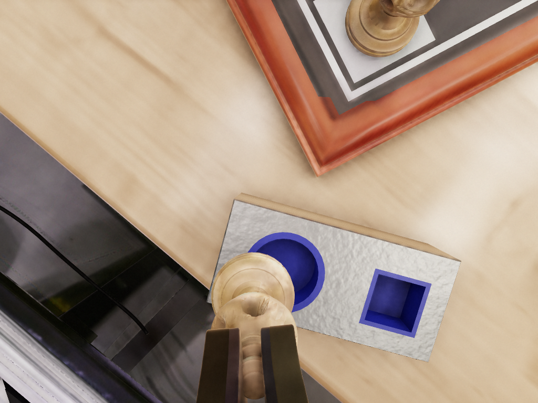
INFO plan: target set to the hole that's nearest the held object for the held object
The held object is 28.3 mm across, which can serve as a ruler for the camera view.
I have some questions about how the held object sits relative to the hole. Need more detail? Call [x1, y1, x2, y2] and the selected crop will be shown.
[160, 123, 440, 403]
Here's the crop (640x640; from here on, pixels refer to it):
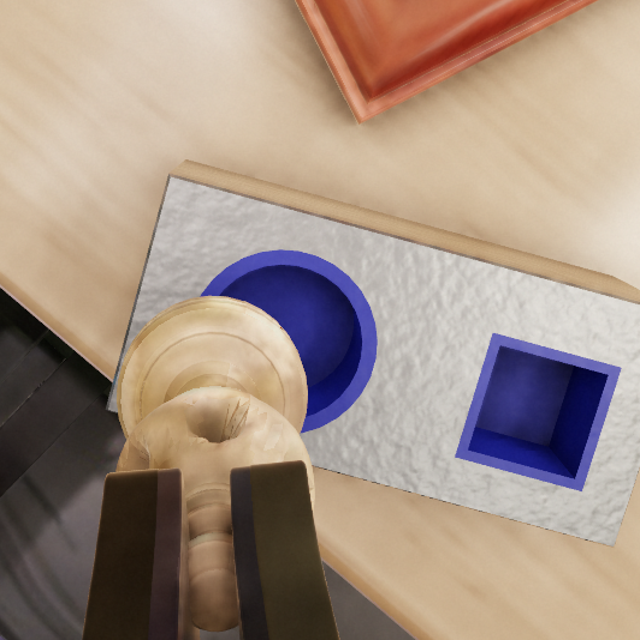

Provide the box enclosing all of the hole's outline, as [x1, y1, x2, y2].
[203, 265, 361, 419]

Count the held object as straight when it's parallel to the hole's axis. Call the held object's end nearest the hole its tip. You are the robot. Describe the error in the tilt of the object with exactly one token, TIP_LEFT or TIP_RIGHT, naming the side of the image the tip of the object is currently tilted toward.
TIP_LEFT

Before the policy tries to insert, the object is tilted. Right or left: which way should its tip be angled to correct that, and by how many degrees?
Right, 3 degrees

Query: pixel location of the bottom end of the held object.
(212, 385)

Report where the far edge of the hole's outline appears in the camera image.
(278, 420)

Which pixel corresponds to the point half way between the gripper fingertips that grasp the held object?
(217, 558)

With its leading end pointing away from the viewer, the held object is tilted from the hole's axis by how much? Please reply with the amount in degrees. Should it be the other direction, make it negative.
4

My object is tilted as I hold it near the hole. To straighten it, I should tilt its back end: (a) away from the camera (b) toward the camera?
a

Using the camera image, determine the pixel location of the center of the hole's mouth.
(282, 343)

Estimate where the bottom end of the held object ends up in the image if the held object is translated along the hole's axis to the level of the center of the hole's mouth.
(220, 339)

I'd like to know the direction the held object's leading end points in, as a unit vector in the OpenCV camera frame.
[-0.04, -0.03, 1.00]

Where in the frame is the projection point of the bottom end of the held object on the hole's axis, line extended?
(285, 390)

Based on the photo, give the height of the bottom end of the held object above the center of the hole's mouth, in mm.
27.1

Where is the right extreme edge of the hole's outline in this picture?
(362, 347)
